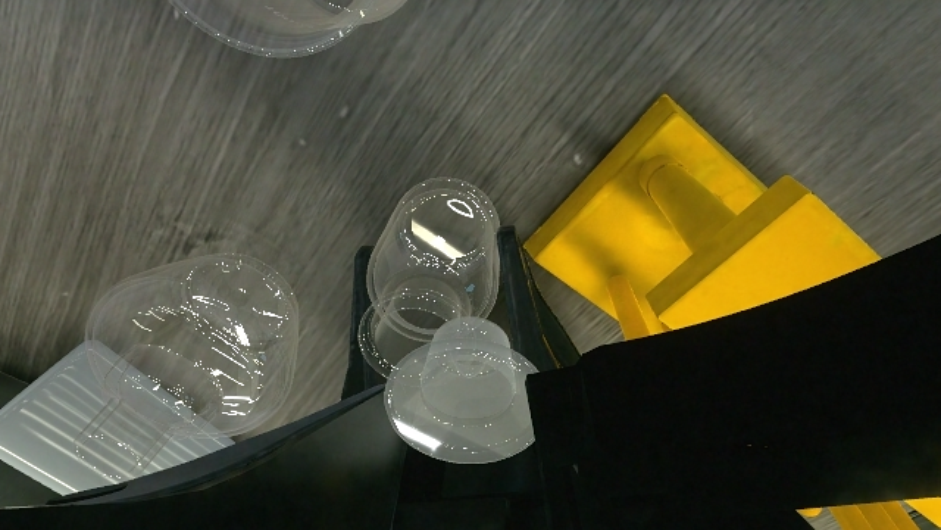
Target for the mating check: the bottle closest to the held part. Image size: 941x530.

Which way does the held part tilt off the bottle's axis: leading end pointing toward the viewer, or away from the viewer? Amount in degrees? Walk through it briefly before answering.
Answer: If it were straight, the held part would be seen about 40° from end-on
It's seen about 40° from end-on
Its tail end leans 40 - 40 = 0°
Final answer: 0°
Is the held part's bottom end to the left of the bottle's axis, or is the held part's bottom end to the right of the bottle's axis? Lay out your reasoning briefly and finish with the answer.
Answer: Leading end at (470, 348), bottle at (416, 345)
Gap along the axis ≈ 1.7 mm
Pushed straight in, it lands at (471, 344)
Its miss has a component of 54.0 px to the right
Scale that way ≈ 3.62 px/mm
Offset = 54.0 / 3.62 = 14.9 mm
Final answer: right
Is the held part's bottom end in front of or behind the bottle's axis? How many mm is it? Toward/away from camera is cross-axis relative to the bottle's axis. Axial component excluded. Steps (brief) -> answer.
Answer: Leading end at (470, 348), bottle at (416, 345)
Gap along the axis ≈ 1.7 mm
Pushed straight in, it lands at (471, 344)
Its miss has a component of 10.6 px toward the viewer
Scale that way ≈ 2.83 px/mm
Offset = 10.6 / 2.83 = 3.7 mm
Final answer: 3.7 mm in front
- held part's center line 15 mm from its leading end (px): (467, 388)
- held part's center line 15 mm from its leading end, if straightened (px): (466, 387)
